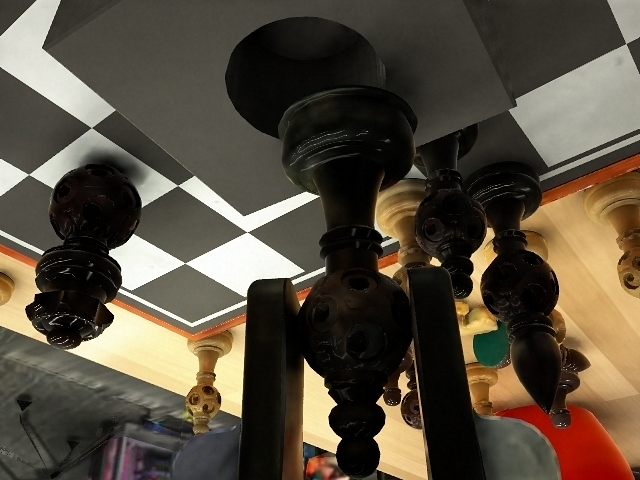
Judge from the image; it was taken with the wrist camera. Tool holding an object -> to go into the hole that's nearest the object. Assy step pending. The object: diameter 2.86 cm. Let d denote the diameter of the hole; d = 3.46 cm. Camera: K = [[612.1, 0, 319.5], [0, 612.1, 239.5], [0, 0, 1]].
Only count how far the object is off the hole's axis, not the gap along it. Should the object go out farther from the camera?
No
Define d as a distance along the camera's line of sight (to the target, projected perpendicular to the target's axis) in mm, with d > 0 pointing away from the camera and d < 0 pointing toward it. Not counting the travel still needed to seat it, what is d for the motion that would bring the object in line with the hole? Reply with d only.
-1.1
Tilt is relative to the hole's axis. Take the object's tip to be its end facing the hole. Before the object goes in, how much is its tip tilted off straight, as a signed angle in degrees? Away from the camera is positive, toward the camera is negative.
-11°
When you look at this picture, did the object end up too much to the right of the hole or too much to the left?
right
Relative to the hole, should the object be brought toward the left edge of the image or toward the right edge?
It should be brought toward the left edge.
